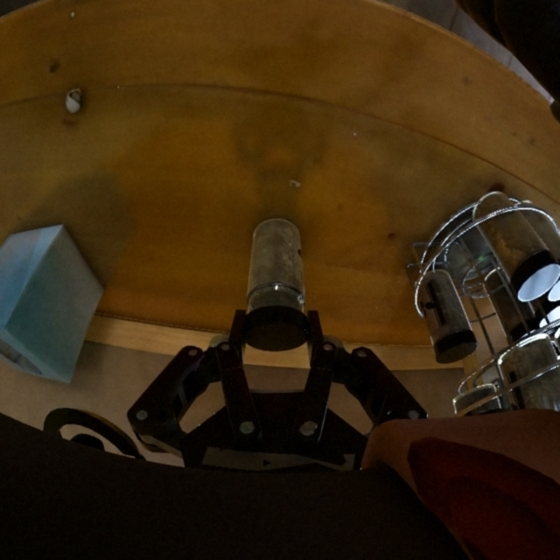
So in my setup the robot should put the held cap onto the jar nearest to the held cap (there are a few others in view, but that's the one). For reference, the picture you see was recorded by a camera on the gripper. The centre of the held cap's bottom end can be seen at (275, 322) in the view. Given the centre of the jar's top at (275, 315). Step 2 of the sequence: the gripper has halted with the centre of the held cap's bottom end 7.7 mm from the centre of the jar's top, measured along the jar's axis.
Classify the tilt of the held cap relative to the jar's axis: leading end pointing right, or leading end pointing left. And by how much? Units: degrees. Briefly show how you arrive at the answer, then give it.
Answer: Leading end at (275, 322)
10 mm back along its center line: (275, 335)
If it were straight, that would be at (275, 335)
The difference has a component of 0.4 px right
At about 1.49 px/mm, that's 0.4 / 1.49 = 0.3 mm
Its tail end leans asin(0.3 / 10) = 2° that way, so its leading end points left
Answer: left, 2°

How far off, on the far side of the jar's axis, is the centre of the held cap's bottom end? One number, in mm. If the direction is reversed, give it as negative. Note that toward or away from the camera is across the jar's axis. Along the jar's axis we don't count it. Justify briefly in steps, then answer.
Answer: Leading end at (275, 322), jar at (275, 315)
Gap along the axis ≈ 7.7 mm
Pushed straight on, it lands at (275, 313)
Its miss has a component of 1.9 px to the near side
Scale that way ≈ 0.8 px/mm
Offset = 1.9 / 0.8 = 2.4 mm
Answer: -2.4

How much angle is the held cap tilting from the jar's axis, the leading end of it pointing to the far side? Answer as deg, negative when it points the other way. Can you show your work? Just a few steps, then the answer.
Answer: Leading end at (275, 322)
10 mm back along its center line: (275, 335)
If it were straight, that would be at (275, 335)
The difference has a component of 0.5 px to the far side
At about 0.75 px/mm, that's 0.5 / 0.75 = 0.7 mm
Its tail end leans asin(0.7 / 10) = 4° that way, so its leading end points to the near side
Answer: -4

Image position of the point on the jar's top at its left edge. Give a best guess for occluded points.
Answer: (247, 314)

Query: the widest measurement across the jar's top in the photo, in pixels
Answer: 56 px

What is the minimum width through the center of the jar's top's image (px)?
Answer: 32 px

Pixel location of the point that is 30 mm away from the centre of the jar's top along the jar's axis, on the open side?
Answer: (275, 352)

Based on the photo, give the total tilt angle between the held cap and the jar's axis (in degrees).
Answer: 4°
